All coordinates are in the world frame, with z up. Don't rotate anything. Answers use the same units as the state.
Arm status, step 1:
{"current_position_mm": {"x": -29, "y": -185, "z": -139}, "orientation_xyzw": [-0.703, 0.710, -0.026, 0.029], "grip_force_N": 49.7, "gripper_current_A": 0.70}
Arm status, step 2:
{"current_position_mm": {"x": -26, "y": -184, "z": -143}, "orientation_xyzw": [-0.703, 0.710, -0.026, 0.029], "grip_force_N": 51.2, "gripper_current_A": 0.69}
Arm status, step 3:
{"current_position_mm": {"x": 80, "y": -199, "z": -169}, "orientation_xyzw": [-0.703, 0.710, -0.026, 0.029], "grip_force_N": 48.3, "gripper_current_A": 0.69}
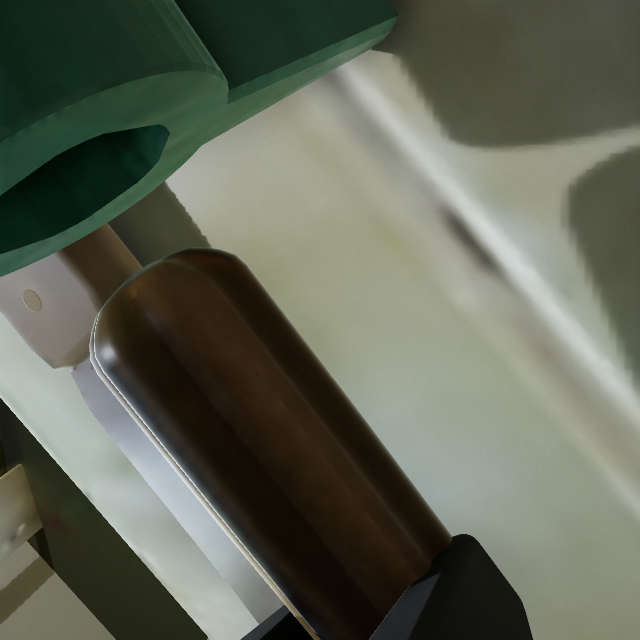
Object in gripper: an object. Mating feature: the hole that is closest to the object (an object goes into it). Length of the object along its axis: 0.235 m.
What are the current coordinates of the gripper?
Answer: {"x": 80, "y": -199, "z": -169}
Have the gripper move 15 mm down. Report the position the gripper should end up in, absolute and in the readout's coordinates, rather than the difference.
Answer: {"x": 80, "y": -199, "z": -184}
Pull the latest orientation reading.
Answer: [-0.703, 0.710, -0.026, 0.029]
